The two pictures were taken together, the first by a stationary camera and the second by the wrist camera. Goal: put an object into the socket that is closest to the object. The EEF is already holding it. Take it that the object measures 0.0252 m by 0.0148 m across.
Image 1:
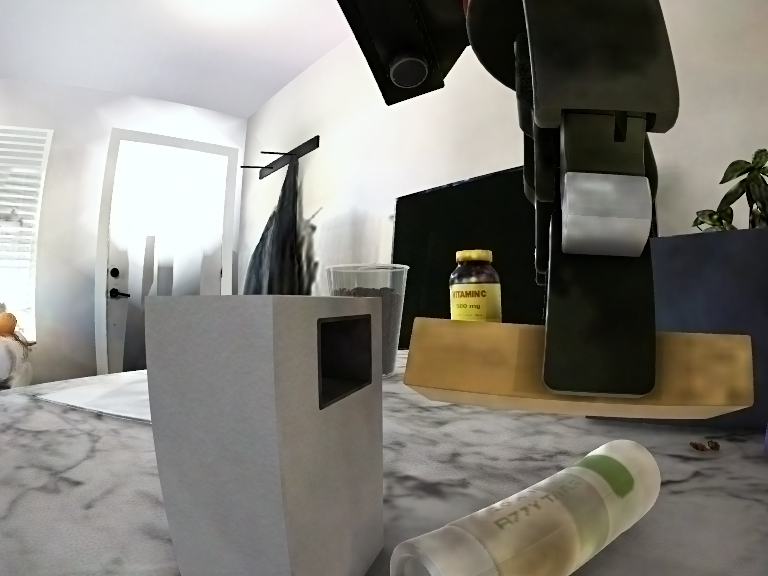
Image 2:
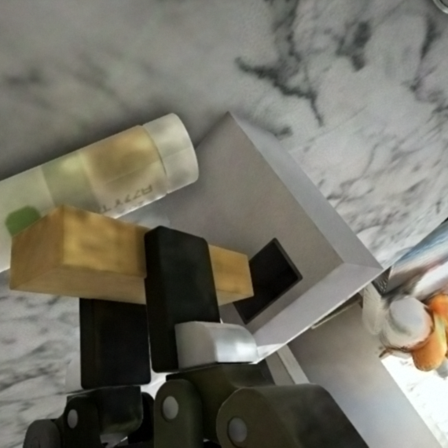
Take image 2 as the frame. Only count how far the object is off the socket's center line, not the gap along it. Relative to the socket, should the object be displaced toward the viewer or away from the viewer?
Toward the viewer

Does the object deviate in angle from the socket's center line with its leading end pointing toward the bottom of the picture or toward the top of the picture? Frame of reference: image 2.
down

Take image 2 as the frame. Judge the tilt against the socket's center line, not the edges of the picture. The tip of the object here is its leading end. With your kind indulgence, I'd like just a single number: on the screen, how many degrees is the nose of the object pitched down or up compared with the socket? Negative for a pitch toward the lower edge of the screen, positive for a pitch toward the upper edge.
-4.6°

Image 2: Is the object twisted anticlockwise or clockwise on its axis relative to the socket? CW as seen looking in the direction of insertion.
clockwise

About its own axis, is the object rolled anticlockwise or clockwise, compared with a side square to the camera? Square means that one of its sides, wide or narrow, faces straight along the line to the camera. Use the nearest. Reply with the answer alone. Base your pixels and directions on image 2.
anticlockwise

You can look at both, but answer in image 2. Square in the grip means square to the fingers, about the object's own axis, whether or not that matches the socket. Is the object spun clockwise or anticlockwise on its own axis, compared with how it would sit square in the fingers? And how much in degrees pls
1.0° clockwise

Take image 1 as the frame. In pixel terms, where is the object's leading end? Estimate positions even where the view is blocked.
[422, 362]

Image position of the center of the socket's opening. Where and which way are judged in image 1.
[348, 356]

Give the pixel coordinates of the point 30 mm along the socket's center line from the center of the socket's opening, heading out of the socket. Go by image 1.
[476, 360]

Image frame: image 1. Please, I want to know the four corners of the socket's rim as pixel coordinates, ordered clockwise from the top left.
[320, 322], [369, 317], [369, 380], [322, 404]

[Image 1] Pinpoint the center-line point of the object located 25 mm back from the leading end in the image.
[529, 372]

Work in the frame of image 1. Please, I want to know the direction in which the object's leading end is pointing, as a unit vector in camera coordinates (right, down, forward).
[-0.93, -0.05, 0.37]

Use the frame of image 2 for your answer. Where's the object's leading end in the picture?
[222, 284]

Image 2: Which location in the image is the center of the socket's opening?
[260, 281]

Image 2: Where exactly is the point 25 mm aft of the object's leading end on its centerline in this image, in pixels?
[174, 275]

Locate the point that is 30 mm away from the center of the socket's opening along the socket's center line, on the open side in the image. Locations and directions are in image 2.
[209, 278]

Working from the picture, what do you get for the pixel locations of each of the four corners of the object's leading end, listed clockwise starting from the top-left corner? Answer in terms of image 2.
[194, 273], [247, 254], [254, 296], [199, 311]

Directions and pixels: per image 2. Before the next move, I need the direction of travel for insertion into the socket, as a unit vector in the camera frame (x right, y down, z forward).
[0.70, 0.14, 0.70]

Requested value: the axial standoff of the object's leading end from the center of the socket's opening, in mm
16.8

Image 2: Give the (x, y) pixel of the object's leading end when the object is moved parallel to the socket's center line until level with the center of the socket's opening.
[249, 285]

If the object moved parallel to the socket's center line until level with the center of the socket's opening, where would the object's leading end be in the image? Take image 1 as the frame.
[356, 359]
